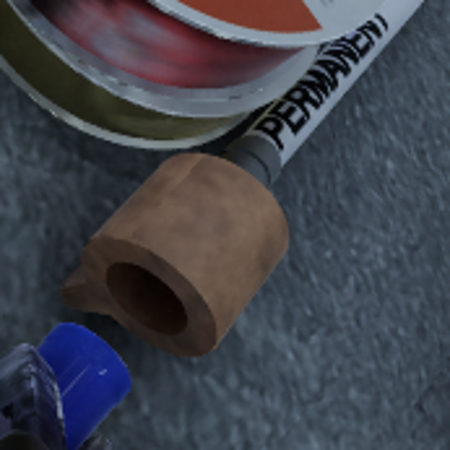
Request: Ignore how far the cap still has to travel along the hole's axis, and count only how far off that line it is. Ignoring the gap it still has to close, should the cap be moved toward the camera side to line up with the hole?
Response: Yes
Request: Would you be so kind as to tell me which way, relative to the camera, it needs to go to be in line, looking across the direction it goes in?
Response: Toward the camera
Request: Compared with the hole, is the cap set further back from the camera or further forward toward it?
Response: Further back
